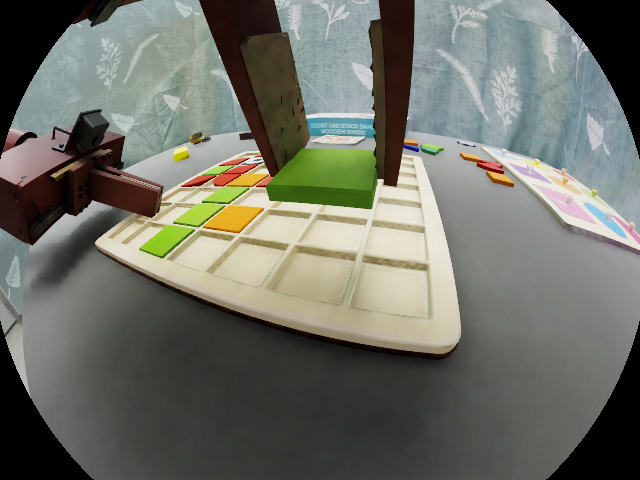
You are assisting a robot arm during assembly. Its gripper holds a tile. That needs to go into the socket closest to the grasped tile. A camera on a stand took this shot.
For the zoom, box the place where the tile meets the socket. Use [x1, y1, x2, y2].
[210, 120, 460, 370]
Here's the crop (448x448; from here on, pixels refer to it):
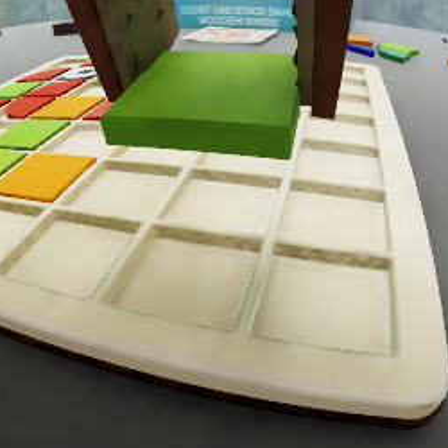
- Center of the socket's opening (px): (186, 270)
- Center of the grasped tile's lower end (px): (216, 106)
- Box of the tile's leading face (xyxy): [104, 72, 305, 160]
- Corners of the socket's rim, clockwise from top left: (152, 223), (263, 241), (232, 333), (97, 301)
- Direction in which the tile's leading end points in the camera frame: [0.10, 0.74, 0.67]
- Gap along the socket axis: 35 mm
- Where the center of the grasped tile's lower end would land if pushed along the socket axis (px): (220, 270)

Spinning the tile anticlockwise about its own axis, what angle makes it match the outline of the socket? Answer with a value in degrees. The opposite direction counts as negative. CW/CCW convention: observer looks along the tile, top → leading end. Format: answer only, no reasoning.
-1

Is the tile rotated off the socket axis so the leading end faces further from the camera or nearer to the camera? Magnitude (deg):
Further, 7°

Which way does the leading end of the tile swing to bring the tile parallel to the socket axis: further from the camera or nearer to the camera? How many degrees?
Nearer, 7°

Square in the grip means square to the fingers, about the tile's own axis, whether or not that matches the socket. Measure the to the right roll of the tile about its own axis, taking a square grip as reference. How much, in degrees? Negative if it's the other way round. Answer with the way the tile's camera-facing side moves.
2

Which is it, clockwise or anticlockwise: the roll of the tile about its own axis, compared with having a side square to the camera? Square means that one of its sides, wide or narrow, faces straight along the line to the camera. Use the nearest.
Clockwise
